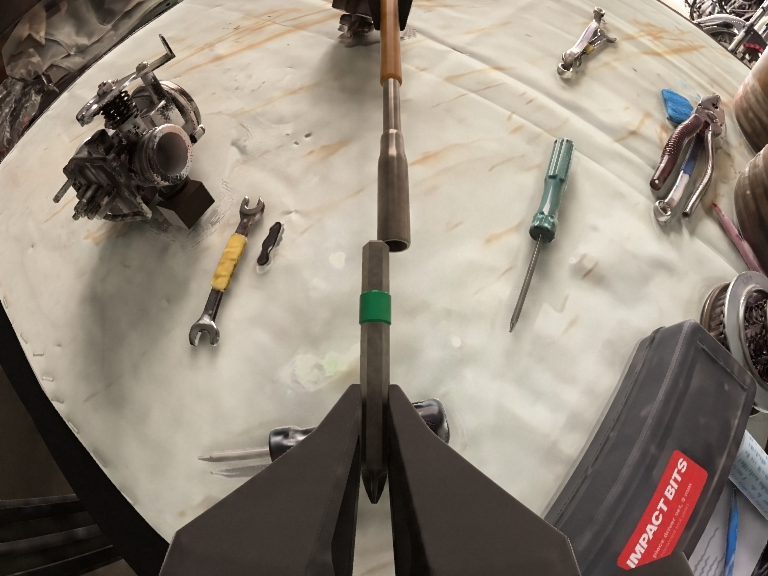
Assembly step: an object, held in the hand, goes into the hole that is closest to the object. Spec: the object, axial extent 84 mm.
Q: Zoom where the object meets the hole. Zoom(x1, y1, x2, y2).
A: zoom(280, 180, 430, 330)
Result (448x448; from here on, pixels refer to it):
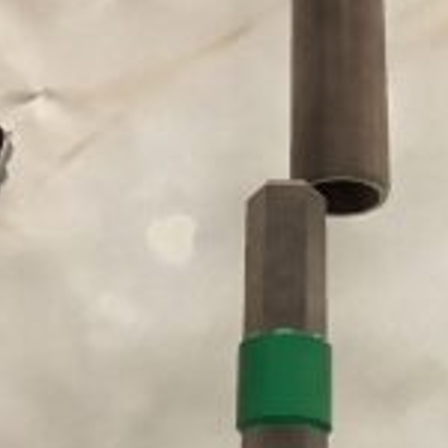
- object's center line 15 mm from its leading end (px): (285, 315)
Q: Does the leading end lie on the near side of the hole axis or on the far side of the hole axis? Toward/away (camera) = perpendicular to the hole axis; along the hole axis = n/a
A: near side
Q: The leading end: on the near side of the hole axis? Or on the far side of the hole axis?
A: near side
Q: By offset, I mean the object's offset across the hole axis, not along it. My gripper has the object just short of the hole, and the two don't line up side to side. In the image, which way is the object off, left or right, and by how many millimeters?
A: Left, 6.4 mm
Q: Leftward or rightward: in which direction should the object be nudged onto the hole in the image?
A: Rightward
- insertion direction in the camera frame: [0.00, -0.94, 0.33]
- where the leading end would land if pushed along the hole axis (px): (286, 171)
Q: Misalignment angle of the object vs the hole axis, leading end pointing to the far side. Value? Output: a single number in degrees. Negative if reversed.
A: 2.2
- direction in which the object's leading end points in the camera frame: [0.00, -0.93, 0.37]
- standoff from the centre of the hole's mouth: 3.0 mm
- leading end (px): (286, 194)
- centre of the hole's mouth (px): (340, 197)
